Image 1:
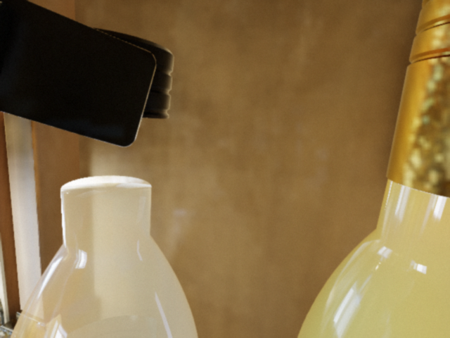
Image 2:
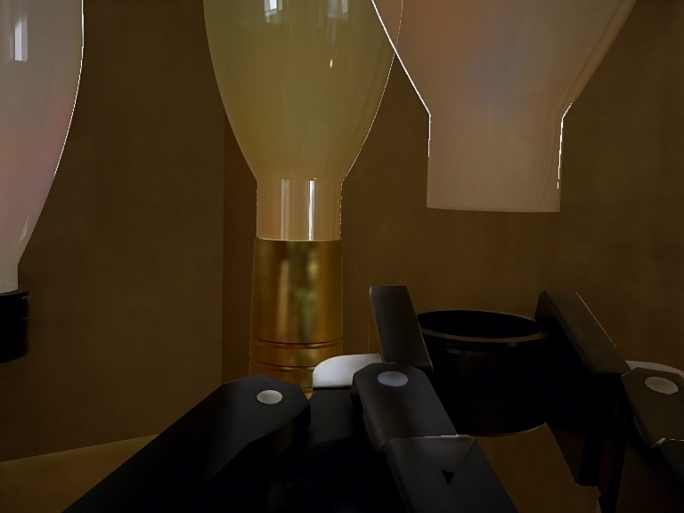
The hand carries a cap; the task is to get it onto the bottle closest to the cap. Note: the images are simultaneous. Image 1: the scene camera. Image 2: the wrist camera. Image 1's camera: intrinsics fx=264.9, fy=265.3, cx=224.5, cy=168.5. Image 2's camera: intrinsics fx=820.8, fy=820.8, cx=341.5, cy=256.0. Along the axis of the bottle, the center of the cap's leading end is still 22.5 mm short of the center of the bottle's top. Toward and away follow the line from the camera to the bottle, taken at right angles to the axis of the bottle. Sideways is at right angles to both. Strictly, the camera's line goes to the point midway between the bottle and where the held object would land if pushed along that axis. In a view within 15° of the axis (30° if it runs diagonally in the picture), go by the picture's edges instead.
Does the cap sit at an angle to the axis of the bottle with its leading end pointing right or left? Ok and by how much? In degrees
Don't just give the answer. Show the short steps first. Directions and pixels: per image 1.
Leading end at (115, 112)
10 mm back along its center line: (116, 75)
If it were straight, that would be at (115, 74)
The difference has a component of 1.6 px right
At about 3.97 px/mm, that's 1.6 / 3.97 = 0.4 mm
Its tail end leans asin(0.4 / 10) = 2° that way, so its leading end points left
=> left, 2 deg

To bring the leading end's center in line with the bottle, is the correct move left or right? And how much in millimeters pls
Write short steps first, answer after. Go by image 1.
Leading end at (115, 112), bottle at (108, 186)
Gap along the axis ≈ 22.5 mm
Pushed straight on, it lands at (115, 188)
Its miss has a component of 6.2 px right
Scale that way ≈ 3.59 px/mm
Offset = 6.2 / 3.59 = 1.7 mm
=> left, 1.7 mm

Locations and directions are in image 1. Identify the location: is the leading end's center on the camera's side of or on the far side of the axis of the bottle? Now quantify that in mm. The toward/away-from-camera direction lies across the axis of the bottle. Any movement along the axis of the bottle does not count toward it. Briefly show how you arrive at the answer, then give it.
Image 1: leading end at (115, 112), bottle at (108, 186)
Image 2: leading end at (476, 323), bottle at (492, 209)
Let g be the gap along the axis, d the offset away from image 1's camera, and s the offset to the right in image 1
s ≈ 1.7 mm
In image 1 it looks 20.9 mm out along the axis: 0.95 g + 0.3 d = 20.9
In image 2 it looks -2.1 mm across the axis (right is positive): 0.99 d - 0.1 s = -2.1
Solving: g = 22.6 mm, d = -1.9 mm
=> camera's side, 1.9 mm
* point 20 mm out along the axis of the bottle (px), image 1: (108, 120)
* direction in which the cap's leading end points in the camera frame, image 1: [-0.13, 0.97, 0.21]
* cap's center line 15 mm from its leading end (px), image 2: (472, 397)
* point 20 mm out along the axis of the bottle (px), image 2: (487, 312)
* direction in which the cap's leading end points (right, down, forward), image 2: [0.03, -0.99, -0.14]
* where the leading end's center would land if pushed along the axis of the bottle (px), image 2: (481, 208)

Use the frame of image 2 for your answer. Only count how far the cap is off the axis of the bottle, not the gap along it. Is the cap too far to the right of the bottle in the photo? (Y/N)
N

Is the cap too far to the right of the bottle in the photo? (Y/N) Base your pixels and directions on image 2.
N
